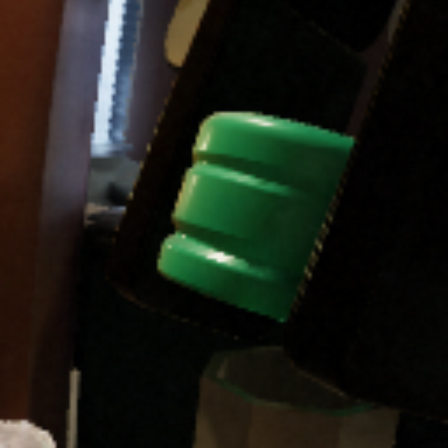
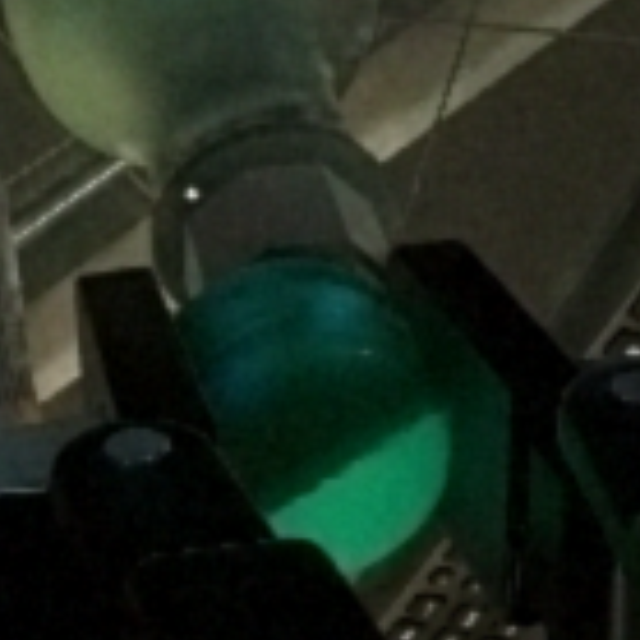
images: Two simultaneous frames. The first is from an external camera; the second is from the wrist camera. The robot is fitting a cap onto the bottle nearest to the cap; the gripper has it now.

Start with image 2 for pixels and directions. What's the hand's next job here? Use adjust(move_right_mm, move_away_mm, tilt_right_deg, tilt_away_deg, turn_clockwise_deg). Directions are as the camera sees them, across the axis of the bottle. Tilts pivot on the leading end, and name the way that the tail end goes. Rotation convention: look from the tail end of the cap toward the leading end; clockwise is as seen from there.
adjust(3.8, -0.3, -4, 12, 0)
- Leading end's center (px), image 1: (279, 306)
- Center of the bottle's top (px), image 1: (303, 377)
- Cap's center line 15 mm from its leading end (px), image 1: (322, 164)
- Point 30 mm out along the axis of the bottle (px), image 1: (343, 76)
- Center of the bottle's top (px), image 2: (304, 322)
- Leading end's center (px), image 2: (280, 379)
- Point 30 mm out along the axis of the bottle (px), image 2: (374, 543)
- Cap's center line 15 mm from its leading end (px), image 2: (315, 459)
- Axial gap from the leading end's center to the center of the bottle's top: 6.5 mm
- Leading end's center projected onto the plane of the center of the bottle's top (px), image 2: (268, 336)
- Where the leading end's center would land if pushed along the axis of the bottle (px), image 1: (271, 367)

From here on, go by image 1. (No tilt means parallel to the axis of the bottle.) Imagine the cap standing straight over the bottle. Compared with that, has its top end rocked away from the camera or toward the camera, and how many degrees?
Away from the camera, 9 degrees.

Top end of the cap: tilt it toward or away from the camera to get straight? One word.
toward
